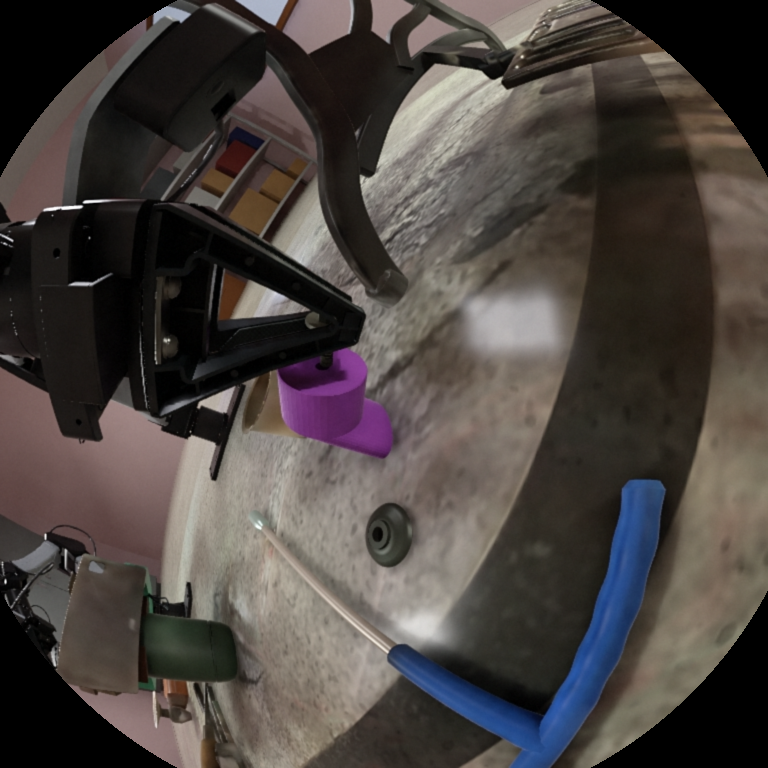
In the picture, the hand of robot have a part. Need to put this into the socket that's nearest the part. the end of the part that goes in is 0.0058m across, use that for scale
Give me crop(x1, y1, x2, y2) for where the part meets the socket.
crop(280, 300, 380, 400)
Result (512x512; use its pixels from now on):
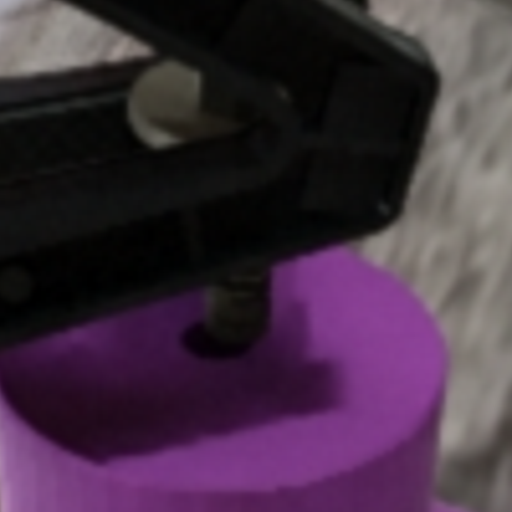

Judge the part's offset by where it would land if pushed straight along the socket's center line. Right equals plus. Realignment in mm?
-1.8 mm

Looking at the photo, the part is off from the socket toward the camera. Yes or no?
Yes
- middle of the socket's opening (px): (217, 339)
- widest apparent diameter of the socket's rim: 75 px
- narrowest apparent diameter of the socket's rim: 42 px
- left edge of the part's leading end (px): (204, 331)
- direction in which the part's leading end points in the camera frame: [-0.15, 0.80, 0.59]
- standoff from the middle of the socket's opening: 1.8 mm
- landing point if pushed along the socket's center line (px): (237, 348)
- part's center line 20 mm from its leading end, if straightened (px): (243, 127)
